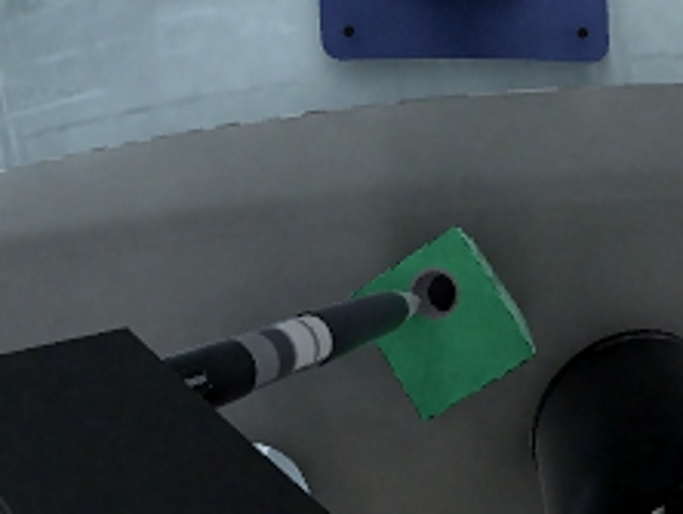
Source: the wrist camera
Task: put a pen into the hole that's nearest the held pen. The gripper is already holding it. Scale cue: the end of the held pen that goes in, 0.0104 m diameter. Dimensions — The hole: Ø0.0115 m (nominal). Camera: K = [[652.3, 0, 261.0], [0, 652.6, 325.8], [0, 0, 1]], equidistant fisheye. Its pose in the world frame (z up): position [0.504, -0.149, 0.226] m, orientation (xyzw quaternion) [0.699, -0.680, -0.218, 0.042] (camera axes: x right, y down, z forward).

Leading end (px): (415, 300)
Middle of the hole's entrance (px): (434, 293)
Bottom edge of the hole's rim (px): (433, 316)
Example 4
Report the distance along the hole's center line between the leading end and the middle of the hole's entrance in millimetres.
Hard to tell when looking along the axis: probably 0 to 18 mm. A side view would settle it.
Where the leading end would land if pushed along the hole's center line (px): (417, 300)
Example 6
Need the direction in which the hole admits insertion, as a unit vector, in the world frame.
[-0.29, -0.15, -0.95]
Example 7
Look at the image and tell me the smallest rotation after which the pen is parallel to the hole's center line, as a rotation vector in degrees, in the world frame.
[13, 8, -5]
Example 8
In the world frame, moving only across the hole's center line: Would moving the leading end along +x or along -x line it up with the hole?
+x
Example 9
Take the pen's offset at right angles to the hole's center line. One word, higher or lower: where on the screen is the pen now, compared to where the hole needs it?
lower
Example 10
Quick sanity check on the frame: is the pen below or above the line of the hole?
Below
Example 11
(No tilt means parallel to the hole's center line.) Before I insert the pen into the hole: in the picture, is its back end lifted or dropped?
Dropped
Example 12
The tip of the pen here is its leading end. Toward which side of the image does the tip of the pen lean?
Right
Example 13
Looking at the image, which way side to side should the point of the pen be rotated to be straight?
Left
